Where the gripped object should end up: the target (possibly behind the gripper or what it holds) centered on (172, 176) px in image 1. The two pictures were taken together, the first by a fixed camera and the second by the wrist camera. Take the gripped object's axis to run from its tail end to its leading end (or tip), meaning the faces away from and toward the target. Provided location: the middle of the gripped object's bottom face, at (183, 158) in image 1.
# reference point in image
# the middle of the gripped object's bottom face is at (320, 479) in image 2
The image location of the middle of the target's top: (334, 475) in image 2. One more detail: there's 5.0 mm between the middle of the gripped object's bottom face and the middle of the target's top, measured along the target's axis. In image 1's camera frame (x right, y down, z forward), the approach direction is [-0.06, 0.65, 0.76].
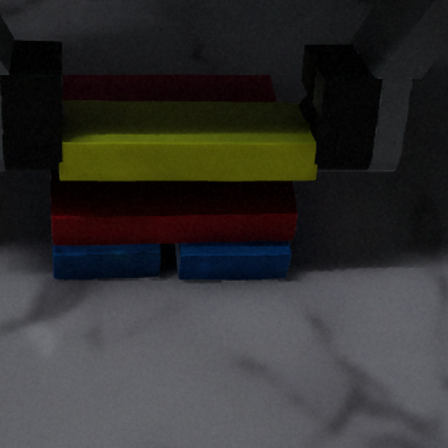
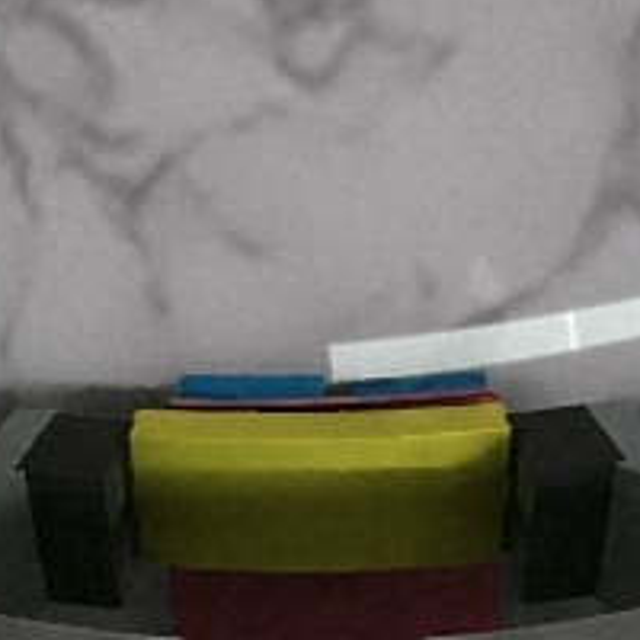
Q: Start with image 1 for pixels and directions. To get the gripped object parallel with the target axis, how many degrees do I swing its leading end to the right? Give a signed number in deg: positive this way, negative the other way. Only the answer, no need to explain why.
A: -2
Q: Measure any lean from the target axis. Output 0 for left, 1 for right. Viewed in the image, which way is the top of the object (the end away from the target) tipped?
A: 0
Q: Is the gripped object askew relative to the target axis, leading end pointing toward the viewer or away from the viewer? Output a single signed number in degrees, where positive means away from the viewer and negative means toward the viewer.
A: -19
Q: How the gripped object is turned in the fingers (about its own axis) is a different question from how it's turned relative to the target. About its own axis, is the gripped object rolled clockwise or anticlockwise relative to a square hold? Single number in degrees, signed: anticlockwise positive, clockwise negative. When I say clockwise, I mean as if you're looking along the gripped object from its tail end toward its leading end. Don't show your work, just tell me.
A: 0
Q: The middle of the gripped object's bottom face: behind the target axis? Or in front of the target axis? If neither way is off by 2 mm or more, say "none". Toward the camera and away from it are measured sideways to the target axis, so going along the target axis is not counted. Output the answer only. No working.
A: none
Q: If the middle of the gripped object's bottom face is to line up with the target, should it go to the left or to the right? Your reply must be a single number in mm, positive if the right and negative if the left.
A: -2
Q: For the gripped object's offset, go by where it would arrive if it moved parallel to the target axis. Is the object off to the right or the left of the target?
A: It's off to the right.
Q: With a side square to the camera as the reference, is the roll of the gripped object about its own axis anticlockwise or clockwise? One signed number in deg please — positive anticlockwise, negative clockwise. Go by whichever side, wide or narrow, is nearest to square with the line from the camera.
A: 6
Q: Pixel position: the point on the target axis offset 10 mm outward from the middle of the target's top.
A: (175, 134)
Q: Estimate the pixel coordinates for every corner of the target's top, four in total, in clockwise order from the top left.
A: (48, 140), (284, 137), (301, 214), (49, 219)
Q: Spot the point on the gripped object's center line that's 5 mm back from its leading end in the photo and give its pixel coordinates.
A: (185, 131)
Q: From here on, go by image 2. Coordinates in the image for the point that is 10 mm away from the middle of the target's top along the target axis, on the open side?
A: (336, 492)
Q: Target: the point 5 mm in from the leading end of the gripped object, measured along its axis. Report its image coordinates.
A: (320, 501)
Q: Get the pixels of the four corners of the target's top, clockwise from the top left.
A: (161, 402), (501, 389), (505, 532), (167, 545)
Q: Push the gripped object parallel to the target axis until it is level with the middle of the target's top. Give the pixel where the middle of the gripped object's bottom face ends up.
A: (320, 471)
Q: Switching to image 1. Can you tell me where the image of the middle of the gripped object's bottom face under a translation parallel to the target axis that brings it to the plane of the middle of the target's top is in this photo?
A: (182, 178)
